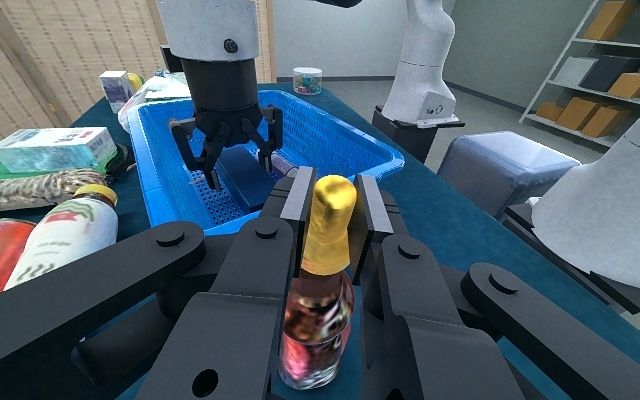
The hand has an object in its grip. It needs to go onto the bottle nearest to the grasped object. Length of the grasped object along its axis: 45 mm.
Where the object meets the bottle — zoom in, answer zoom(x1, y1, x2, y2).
zoom(250, 110, 430, 290)
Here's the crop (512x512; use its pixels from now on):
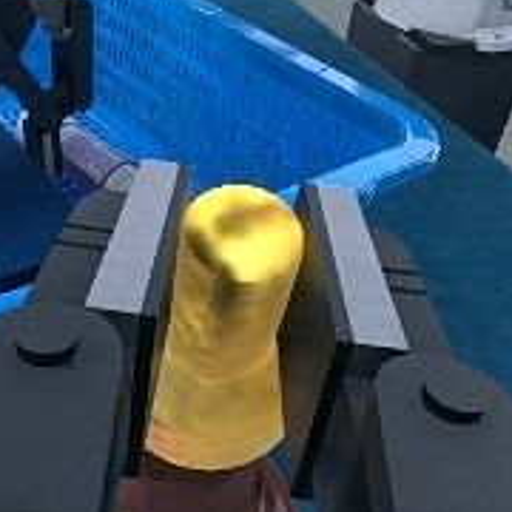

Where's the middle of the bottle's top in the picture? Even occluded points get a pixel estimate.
(184, 422)

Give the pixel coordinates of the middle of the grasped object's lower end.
(205, 374)

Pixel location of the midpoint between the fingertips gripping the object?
(234, 257)

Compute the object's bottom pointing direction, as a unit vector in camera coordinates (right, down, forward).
[-0.10, 0.55, 0.83]

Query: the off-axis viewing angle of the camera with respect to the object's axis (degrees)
24.3°

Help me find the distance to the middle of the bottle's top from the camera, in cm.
12.5 cm

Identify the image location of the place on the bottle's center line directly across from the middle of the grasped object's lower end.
(186, 394)

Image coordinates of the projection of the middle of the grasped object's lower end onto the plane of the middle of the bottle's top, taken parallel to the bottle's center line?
(202, 403)

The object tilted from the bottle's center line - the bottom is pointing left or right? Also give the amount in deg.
Left, 3.4°

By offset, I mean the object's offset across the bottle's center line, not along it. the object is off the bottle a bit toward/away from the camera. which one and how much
away, 4.8 mm

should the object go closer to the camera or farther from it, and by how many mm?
closer to the camera, 4.8 mm

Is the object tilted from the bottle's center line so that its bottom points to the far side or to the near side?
Far side

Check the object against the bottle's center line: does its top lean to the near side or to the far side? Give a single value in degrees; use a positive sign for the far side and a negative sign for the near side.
-16.3

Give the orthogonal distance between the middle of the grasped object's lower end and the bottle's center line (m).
0.0057 m
